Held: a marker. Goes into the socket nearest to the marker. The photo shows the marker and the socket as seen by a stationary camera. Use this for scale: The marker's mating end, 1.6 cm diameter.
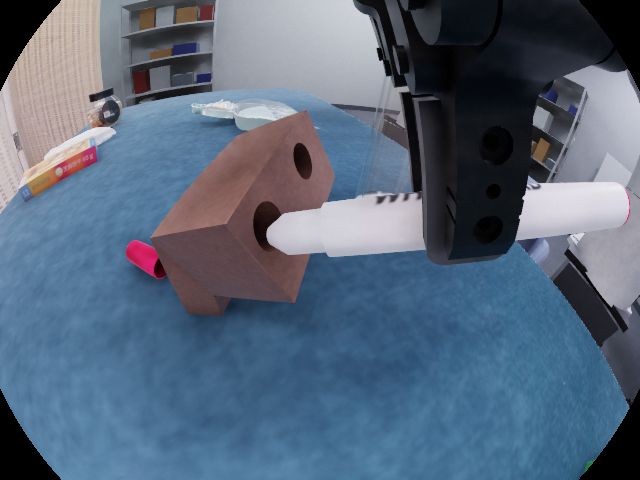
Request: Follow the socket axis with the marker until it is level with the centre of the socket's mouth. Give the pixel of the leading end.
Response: [266, 236]
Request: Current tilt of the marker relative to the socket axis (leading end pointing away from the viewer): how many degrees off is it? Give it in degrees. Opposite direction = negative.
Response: -8
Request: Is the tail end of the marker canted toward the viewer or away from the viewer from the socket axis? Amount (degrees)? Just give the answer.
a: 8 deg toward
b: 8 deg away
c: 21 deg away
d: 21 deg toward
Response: b
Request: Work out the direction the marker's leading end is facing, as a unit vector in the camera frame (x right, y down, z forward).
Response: [-0.95, 0.09, 0.30]
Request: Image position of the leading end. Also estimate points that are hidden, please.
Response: [271, 235]
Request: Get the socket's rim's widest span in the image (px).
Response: 51
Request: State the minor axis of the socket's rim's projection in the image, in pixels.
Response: 30
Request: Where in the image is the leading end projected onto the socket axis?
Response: [274, 225]
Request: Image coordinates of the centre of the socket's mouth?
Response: [269, 226]
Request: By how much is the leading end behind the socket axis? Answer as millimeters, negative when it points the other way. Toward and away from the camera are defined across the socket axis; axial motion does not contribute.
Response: -3
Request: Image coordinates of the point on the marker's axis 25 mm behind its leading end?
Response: [348, 227]
